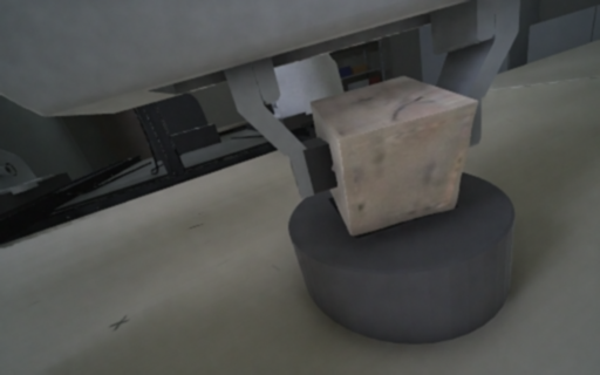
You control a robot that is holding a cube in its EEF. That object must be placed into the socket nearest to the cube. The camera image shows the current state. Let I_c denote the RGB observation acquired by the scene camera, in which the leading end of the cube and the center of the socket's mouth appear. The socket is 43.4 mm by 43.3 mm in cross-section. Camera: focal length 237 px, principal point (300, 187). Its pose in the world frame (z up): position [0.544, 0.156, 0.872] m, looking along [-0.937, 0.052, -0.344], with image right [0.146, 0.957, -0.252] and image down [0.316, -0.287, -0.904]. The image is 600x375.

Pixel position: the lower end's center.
(380, 192)
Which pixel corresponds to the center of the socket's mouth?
(382, 201)
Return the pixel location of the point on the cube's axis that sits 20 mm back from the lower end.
(379, 152)
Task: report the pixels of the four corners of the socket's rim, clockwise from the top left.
(328, 198), (400, 176), (459, 206), (356, 238)
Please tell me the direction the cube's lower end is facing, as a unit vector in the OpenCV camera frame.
[0.22, 0.79, 0.58]
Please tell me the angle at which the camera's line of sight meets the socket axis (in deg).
63
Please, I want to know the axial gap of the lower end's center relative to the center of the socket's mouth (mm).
9.0
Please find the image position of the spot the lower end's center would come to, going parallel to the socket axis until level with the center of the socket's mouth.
(382, 210)
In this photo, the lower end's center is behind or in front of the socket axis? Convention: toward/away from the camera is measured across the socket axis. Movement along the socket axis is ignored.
In front
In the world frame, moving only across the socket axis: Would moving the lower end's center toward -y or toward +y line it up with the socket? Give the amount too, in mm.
3.7 mm +y
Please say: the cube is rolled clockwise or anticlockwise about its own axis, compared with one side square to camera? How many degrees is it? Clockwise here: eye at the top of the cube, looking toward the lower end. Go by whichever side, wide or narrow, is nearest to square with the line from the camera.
23° anticlockwise
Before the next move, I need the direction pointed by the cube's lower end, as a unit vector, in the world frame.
[-0.26, 0.01, -0.97]
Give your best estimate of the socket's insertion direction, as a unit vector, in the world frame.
[0.00, 0.00, -1.00]
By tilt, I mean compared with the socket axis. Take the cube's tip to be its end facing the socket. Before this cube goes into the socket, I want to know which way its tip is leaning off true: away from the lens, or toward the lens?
Away from the lens
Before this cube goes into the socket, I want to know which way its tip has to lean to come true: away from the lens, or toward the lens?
Toward the lens
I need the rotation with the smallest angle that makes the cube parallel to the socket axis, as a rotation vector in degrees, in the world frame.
[-1, -15, 0]
